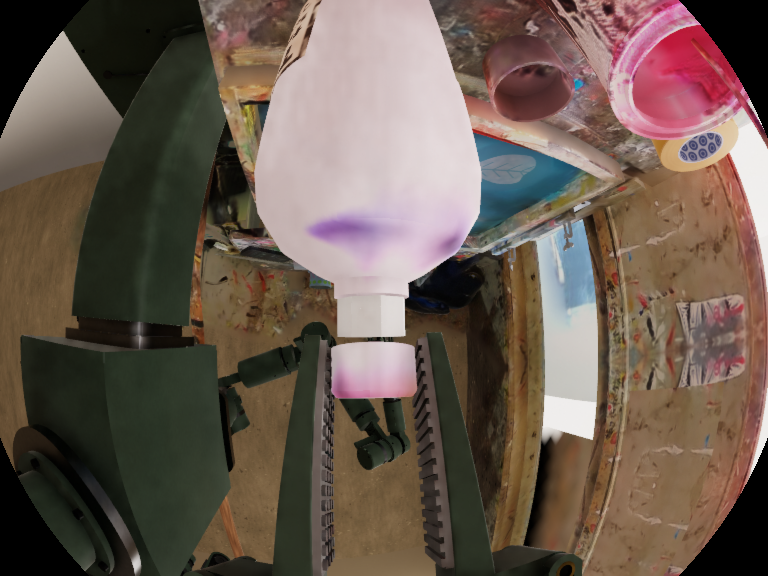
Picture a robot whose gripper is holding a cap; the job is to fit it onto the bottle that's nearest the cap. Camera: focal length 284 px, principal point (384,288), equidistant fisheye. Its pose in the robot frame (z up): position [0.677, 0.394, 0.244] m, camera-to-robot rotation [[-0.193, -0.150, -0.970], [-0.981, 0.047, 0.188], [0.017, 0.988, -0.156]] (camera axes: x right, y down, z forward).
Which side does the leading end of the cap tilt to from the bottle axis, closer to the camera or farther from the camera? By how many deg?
Farther, 14°
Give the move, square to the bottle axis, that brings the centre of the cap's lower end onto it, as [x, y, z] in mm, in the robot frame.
[1.6, -0.1, 0.0]
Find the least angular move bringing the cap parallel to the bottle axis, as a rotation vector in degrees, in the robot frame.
[-4, -13, 0]
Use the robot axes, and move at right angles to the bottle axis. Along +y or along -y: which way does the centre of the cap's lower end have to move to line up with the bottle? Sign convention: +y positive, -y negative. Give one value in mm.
-0.1
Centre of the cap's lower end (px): (373,349)
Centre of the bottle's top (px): (372,336)
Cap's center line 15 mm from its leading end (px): (374,395)
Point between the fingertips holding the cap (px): (373,361)
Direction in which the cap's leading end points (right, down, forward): [-0.03, -0.92, 0.39]
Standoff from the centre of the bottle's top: 4.5 mm
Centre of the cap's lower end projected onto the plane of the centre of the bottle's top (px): (372,336)
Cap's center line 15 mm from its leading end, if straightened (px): (374,394)
